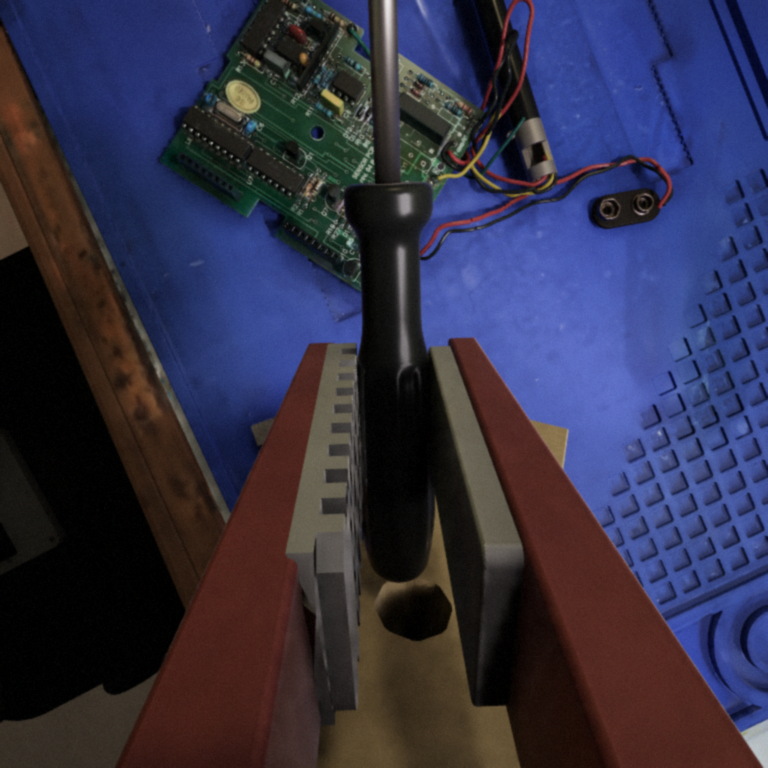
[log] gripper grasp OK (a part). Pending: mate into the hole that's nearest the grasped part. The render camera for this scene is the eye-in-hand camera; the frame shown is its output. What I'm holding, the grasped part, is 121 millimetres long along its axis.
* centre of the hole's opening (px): (413, 606)
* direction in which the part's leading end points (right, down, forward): [0.03, 0.92, 0.39]
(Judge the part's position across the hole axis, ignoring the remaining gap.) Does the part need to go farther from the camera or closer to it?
Closer to the camera, by 2.1 mm.
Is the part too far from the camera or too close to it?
Too far from the camera, by 2.1 mm.
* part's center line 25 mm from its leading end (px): (395, 432)
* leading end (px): (399, 567)
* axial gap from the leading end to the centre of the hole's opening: 6.0 mm
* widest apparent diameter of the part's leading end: 57 px
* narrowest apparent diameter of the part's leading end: 41 px
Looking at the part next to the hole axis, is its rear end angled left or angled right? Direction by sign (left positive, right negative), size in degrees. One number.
+7
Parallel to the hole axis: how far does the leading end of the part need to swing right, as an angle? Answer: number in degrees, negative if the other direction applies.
-7
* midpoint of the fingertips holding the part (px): (393, 402)
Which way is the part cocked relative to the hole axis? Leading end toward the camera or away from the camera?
toward
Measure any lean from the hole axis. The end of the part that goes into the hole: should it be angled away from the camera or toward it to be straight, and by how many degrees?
Away from the camera, 3°
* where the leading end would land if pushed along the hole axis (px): (395, 593)
